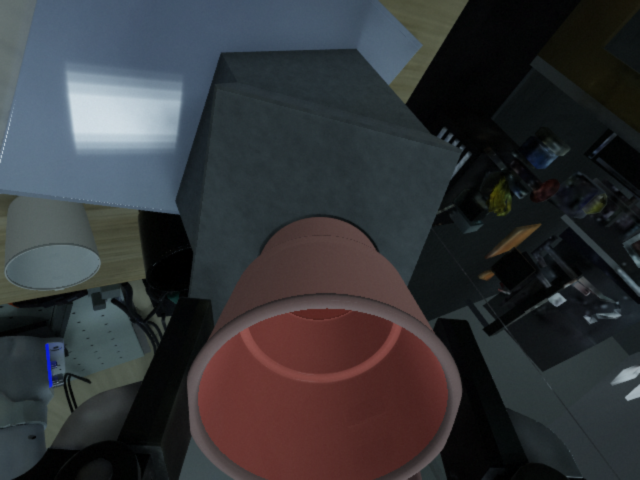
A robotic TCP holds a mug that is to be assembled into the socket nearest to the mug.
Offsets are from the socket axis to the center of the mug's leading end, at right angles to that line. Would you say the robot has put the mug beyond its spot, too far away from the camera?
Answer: No
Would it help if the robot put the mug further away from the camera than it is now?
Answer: Yes
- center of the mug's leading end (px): (319,271)
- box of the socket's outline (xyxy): [254, 214, 382, 326]
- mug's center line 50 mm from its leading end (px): (322,364)
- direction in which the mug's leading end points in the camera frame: [-0.02, -0.41, 0.91]
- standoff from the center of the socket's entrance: 3 mm
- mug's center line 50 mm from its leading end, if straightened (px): (320,364)
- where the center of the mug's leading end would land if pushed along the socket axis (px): (319,268)
